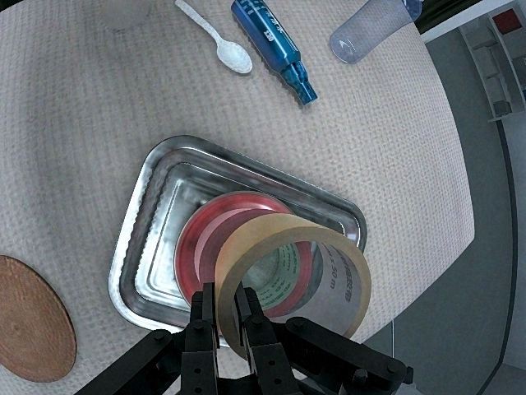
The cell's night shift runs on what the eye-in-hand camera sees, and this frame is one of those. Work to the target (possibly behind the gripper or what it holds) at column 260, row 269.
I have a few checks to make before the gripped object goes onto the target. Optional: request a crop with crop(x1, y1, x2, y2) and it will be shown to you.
crop(130, 150, 330, 350)
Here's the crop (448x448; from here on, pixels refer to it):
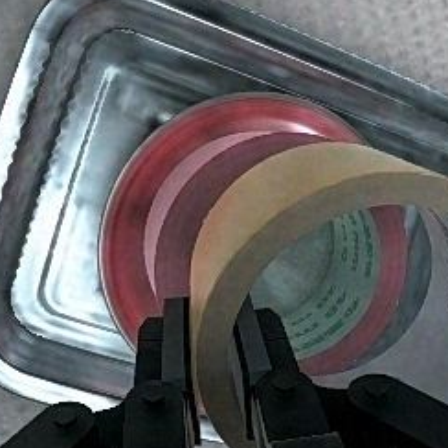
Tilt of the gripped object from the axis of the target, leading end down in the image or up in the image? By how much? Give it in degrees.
6° up
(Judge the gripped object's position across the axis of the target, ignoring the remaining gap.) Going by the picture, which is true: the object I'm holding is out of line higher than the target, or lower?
higher
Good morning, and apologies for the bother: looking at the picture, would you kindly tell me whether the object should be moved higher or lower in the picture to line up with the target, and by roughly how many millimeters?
Lower, by 1.9 mm
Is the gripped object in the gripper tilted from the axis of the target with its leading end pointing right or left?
Right
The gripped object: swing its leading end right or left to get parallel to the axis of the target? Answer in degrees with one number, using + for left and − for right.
9
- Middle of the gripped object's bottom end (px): (327, 277)
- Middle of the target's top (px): (291, 267)
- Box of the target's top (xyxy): [154, 132, 407, 391]
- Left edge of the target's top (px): (153, 275)
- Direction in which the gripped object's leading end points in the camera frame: [-0.19, -0.06, 0.98]
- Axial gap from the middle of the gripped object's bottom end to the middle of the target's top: 25.7 mm
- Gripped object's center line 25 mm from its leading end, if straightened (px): (360, 296)
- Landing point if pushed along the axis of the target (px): (301, 261)
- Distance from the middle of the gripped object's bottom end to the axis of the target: 4.5 mm
